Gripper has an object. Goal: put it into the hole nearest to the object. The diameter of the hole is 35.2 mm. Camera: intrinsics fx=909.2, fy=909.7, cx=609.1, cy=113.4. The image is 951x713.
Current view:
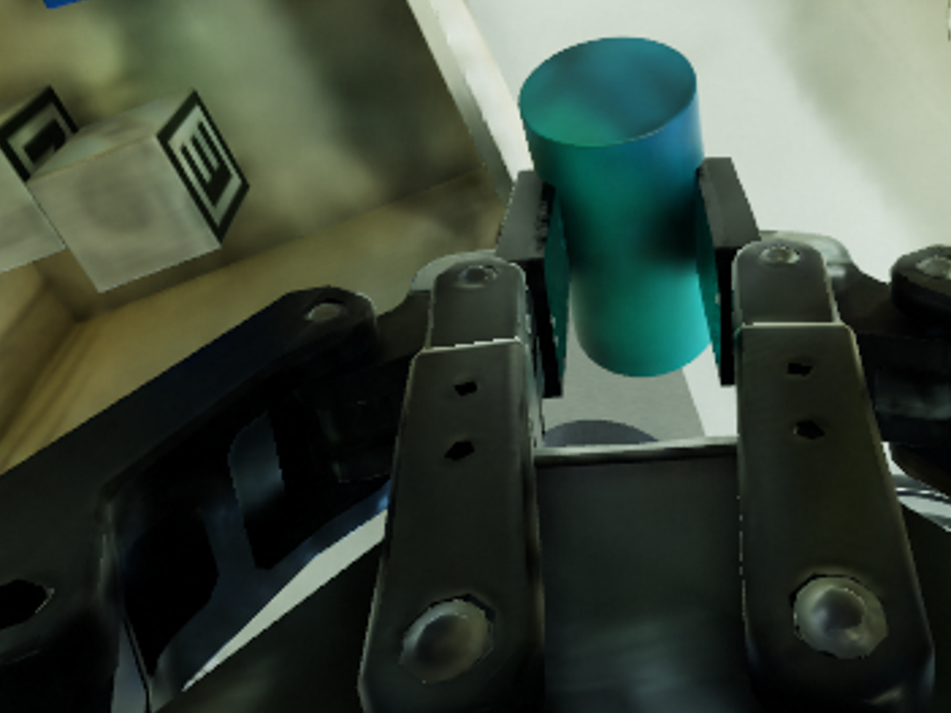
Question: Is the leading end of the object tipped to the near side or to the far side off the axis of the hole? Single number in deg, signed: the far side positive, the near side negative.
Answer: +20

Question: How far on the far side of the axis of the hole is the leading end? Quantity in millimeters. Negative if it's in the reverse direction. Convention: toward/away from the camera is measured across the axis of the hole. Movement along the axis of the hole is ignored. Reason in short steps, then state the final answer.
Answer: Leading end at (646, 317), hole at (603, 476)
Gap along the axis ≈ 36.5 mm
Pushed straight in, it lands at (621, 460)
Its miss has a component of 18.5 px to the far side
Scale that way ≈ 3.33 px/mm
Offset = 18.5 / 3.33 = 5.6 mm
=> +5.6

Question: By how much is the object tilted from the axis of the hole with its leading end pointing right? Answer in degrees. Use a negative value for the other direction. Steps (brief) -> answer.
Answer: Leading end at (646, 317)
50 mm back along its center line: (612, 127)
If it were straight, that would be at (686, 84)
The difference has a component of 63.8 px left
At about 5.71 px/mm, that's 63.8 / 5.71 = 11.2 mm
Its rear end leans asin(11.2 / 50) = 13° that way, so its leading end points right
=> +13

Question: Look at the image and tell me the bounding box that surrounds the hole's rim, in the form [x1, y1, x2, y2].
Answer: [520, 419, 686, 542]

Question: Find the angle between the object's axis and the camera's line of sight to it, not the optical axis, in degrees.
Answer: 39 degrees

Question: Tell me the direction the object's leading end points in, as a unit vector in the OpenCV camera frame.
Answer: [0.14, 0.78, 0.62]
